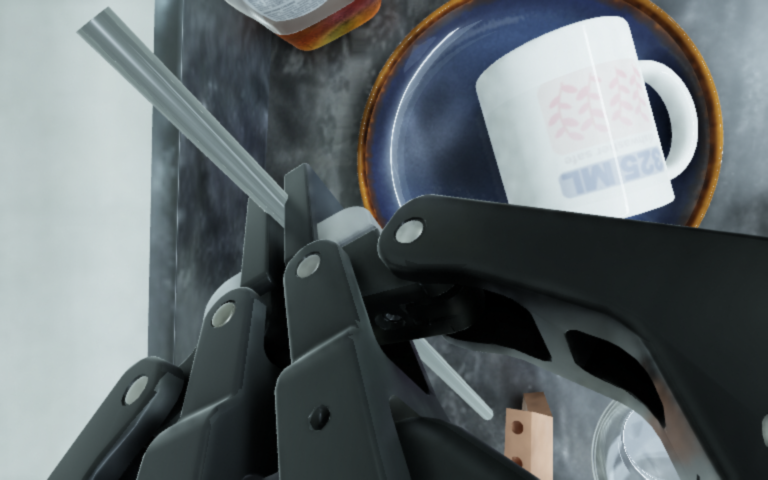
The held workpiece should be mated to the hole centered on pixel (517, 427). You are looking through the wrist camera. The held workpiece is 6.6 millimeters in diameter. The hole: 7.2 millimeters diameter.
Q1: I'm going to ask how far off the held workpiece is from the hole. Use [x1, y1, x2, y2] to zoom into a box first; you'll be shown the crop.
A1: [450, 380, 550, 480]
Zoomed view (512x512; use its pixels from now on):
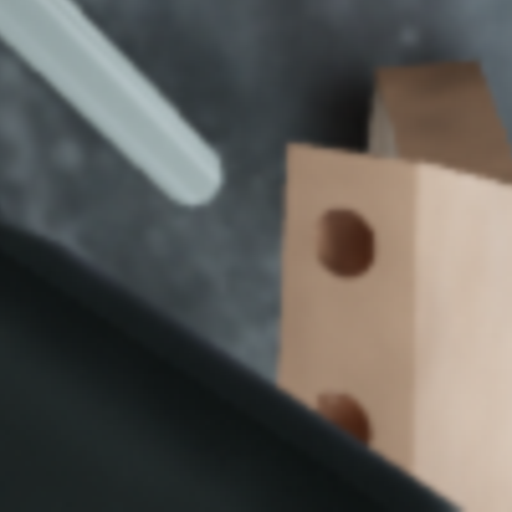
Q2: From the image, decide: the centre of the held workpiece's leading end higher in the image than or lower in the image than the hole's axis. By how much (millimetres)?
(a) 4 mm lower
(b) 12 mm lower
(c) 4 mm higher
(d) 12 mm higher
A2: c
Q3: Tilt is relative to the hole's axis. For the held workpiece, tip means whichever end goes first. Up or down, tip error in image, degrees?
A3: Down 11.6°
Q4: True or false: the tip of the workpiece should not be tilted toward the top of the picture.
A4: False
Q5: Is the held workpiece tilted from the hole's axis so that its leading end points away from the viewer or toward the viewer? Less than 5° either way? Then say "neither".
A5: Away
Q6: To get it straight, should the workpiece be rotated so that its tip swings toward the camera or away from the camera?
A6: Toward the camera
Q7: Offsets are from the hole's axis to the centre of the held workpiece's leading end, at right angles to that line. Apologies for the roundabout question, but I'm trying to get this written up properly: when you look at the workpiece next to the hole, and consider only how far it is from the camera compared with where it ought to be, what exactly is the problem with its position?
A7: It's too far from the camera
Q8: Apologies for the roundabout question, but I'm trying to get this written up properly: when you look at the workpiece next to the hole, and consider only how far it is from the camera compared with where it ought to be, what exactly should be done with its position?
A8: Move it closer to the camera
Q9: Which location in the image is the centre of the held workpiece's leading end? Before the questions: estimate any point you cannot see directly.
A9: [190, 172]
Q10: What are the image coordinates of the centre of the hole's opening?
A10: [343, 243]
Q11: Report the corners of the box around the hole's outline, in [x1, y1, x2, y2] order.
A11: [312, 208, 375, 278]
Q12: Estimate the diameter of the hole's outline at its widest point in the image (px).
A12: 72 px
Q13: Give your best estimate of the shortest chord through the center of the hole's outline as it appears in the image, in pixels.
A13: 61 px
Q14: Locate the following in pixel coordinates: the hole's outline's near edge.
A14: [375, 249]
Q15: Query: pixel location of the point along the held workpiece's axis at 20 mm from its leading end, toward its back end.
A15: [133, 115]
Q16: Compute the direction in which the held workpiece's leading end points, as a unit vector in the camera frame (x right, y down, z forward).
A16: [0.46, 0.58, 0.68]
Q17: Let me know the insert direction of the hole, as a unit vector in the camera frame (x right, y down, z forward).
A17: [0.62, 0.39, 0.68]
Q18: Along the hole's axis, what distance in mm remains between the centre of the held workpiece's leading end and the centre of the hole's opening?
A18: 27 mm
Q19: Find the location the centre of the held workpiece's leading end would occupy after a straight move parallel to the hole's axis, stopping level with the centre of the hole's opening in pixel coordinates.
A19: [294, 194]
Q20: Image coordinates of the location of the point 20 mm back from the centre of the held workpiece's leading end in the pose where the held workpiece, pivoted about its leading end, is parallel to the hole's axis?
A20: [101, 153]
